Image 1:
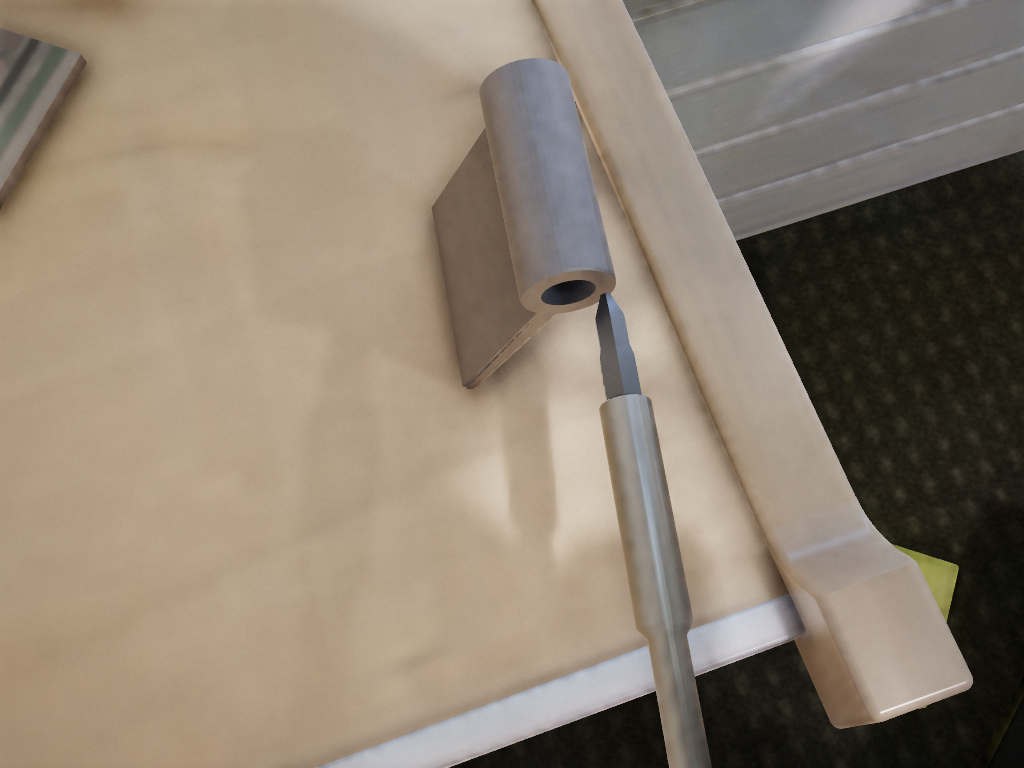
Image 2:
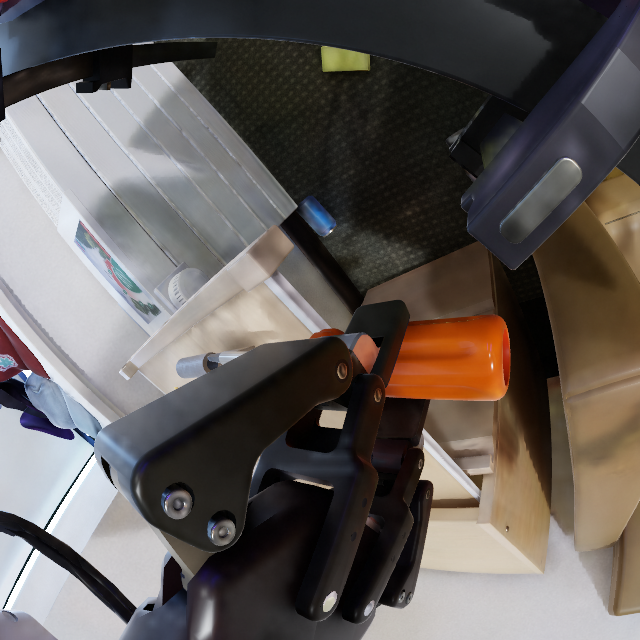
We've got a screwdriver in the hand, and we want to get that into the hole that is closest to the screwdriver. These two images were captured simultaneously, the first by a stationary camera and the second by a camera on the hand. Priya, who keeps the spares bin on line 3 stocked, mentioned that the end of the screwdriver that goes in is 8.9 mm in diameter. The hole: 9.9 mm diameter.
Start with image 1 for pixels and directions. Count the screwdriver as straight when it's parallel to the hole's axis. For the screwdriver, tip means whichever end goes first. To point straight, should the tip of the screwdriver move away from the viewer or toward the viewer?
toward
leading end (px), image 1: [605, 295]
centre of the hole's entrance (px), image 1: [568, 292]
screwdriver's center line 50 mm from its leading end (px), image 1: [654, 568]
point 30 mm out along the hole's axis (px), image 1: [602, 453]
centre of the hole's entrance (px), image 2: [212, 364]
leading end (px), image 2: [208, 357]
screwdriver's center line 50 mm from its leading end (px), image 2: [249, 359]
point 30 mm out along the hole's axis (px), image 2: [236, 360]
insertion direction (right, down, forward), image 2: [-0.78, 0.18, 0.60]
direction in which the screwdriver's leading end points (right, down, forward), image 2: [-0.76, 0.07, 0.64]
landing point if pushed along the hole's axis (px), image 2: [207, 357]
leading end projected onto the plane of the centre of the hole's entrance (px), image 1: [603, 286]
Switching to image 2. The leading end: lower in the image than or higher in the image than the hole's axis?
higher
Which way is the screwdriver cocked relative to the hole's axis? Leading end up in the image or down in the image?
up
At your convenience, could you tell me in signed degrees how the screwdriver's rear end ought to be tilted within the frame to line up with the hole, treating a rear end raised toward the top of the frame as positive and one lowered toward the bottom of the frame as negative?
+6°
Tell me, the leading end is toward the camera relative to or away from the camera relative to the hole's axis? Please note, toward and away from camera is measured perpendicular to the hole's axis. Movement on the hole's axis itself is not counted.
toward
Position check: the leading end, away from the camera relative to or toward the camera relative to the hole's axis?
toward
